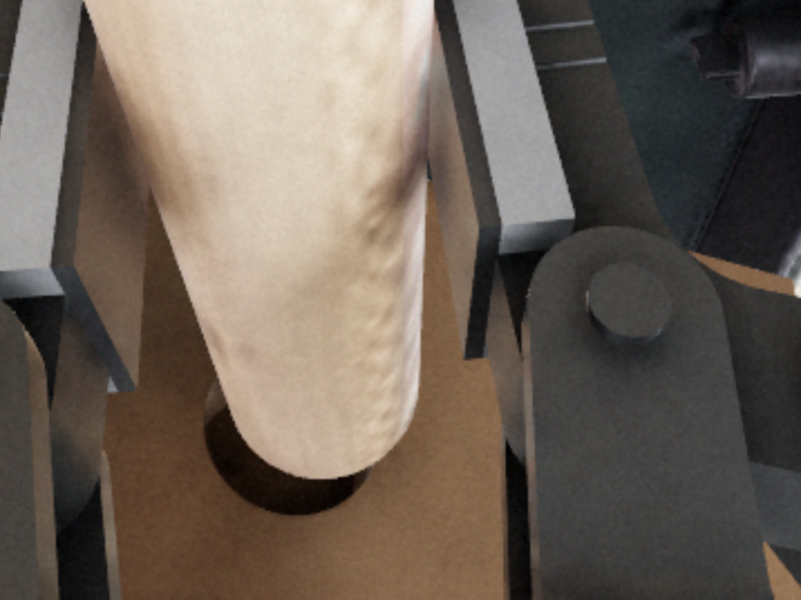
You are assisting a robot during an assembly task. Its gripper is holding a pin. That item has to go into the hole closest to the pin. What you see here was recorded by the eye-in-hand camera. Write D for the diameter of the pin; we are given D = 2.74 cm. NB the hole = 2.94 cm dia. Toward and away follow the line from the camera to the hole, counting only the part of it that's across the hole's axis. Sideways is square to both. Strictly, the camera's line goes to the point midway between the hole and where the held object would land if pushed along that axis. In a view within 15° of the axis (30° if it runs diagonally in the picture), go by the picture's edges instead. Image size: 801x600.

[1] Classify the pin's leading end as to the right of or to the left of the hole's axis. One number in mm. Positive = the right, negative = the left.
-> +2.1
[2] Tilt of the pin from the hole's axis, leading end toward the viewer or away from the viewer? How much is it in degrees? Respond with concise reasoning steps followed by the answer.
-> Leading end at (323, 383)
50 mm back along its center line: (297, 208)
If it were straight, that would be at (405, 189)
The difference has a component of 52.1 px toward the viewer
At about 7.5 px/mm, that's 52.1 / 7.5 = 6.9 mm
Its tail end leans asin(6.9 / 50) = 8° that way, so its leading end points away from the viewer
So: Away, 8 deg
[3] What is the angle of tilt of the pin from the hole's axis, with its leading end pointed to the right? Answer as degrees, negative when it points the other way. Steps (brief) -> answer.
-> Leading end at (323, 383)
50 mm back along its center line: (297, 208)
If it were straight, that would be at (405, 189)
The difference has a component of 91.9 px to the left
At about 9.22 px/mm, that's 91.9 / 9.22 = 10.0 mm
Its tail end leans asin(10.0 / 50) = 12° that way, so its leading end points to the right
So: +12
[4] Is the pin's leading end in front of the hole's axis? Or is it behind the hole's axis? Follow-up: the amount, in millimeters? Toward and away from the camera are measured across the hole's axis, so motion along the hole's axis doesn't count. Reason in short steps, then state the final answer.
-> Leading end at (323, 383), hole at (293, 422)
Gap along the axis ≈ 24.4 mm
Pushed straight in, it lands at (296, 448)
Its miss has a component of 22.0 px toward the viewer
Scale that way ≈ 5.93 px/mm
Offset = 22.0 / 5.93 = 3.7 mm
So: In front, 3.7 mm
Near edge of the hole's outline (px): (258, 507)
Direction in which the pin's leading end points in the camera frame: [0.05, 0.62, 0.78]
